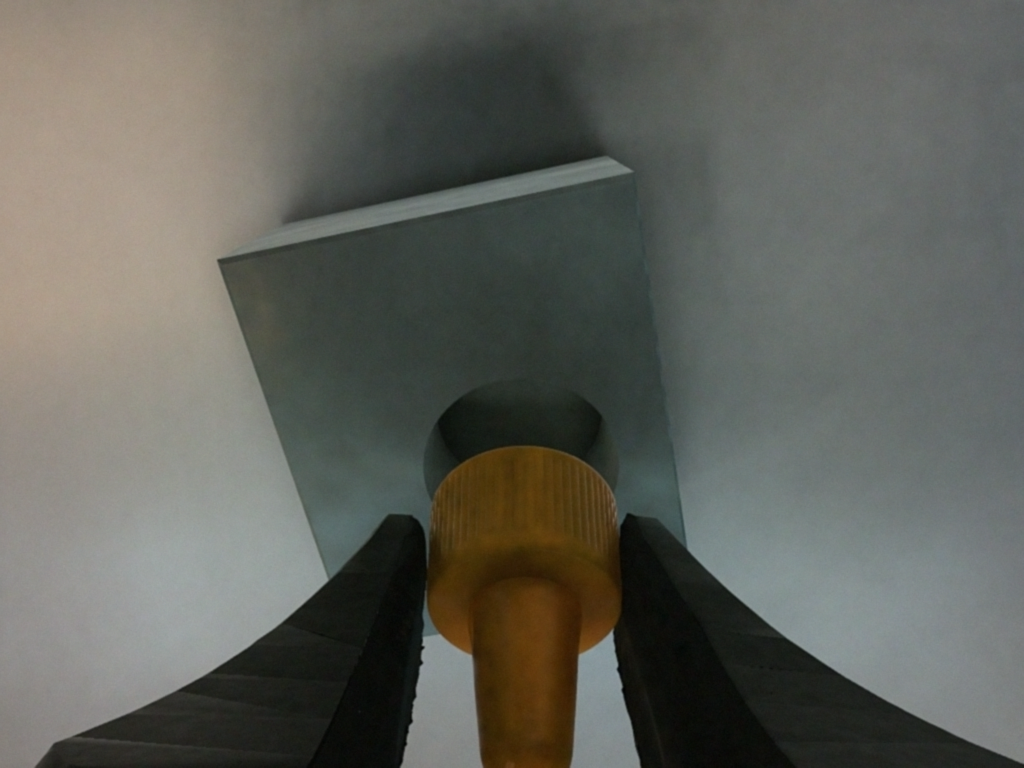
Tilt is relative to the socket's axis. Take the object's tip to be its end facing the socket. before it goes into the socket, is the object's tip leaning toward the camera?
yes
